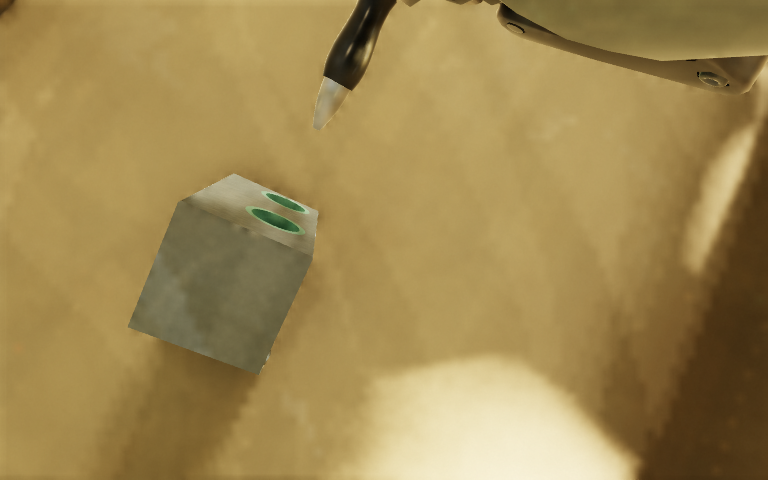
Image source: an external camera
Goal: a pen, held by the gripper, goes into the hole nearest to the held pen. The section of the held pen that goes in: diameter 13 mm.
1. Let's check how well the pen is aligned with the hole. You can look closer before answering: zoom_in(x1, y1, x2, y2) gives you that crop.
zoom_in(130, 0, 400, 270)
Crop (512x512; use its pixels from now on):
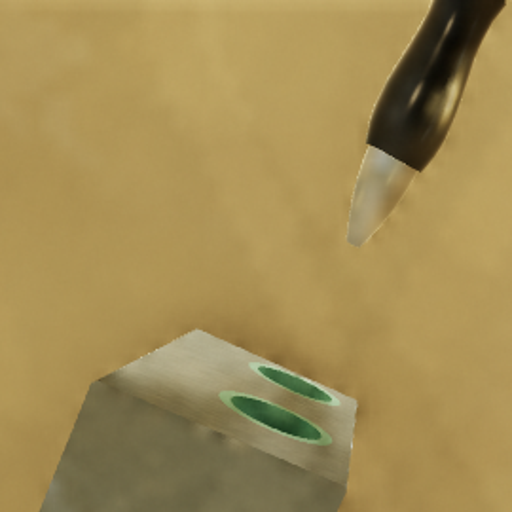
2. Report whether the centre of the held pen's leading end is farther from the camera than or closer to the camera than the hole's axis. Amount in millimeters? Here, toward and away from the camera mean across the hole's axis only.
6.5 mm farther
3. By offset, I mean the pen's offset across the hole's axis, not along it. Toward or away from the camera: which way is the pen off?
Away from the camera
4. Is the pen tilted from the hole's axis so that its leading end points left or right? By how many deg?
1 degree left
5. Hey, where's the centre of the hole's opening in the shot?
(276, 417)
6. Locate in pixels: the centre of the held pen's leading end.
(352, 246)
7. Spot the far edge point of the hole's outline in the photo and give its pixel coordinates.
(280, 408)
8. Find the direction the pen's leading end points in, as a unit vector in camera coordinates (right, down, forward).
[-0.46, 0.87, 0.20]
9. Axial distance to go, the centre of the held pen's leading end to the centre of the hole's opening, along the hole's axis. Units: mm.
33.1 mm
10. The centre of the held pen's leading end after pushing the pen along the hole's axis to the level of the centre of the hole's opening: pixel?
(279, 410)
